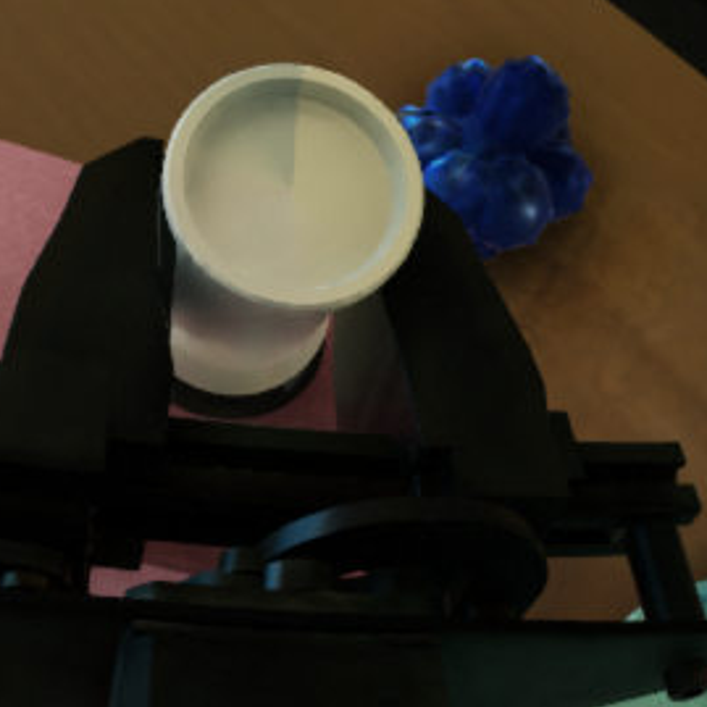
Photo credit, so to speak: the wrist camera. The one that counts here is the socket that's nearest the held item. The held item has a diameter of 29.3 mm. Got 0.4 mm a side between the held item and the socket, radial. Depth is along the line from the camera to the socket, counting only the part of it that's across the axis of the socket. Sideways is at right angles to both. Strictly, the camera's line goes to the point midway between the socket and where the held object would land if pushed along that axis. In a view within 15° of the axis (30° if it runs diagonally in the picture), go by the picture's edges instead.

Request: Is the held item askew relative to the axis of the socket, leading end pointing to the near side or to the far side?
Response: Far side
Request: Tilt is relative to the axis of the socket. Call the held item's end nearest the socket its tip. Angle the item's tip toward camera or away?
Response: toward
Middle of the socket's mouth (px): (220, 319)
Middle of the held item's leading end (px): (232, 300)
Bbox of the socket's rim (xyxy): [123, 237, 313, 408]
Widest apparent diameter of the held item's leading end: 196 px
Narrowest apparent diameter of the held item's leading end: 184 px
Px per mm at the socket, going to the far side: 5.5
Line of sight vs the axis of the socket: 31 degrees
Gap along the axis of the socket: 5.6 mm
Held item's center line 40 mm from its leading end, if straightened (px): (313, 142)
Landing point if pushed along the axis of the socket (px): (223, 317)
